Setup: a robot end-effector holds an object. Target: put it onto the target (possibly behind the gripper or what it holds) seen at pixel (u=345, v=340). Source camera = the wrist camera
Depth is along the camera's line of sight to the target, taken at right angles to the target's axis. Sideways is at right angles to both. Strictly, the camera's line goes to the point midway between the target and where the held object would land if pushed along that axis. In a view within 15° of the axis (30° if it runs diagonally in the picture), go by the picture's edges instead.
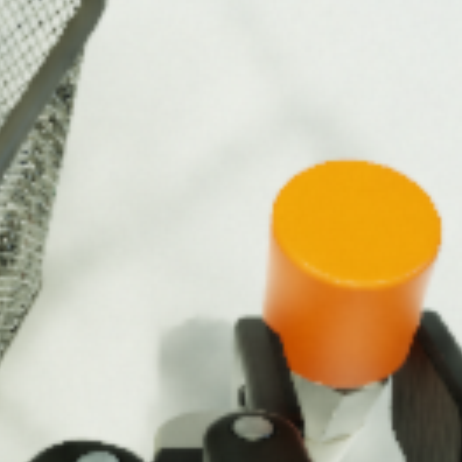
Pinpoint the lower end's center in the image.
[337, 325]
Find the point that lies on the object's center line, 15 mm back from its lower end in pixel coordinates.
[347, 267]
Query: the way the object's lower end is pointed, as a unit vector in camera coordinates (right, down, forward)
[0.00, 0.66, 0.75]
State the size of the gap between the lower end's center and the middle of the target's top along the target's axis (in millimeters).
5 mm
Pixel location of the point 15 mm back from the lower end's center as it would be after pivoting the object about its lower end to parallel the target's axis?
[358, 279]
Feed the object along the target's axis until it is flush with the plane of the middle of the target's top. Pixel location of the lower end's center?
[330, 338]
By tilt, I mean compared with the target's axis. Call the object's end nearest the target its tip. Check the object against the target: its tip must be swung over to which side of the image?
Left
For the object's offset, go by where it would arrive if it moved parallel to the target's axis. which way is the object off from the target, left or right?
left
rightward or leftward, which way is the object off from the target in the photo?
leftward
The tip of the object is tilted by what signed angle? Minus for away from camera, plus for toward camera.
+5°
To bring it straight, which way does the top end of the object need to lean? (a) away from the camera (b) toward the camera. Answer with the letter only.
b
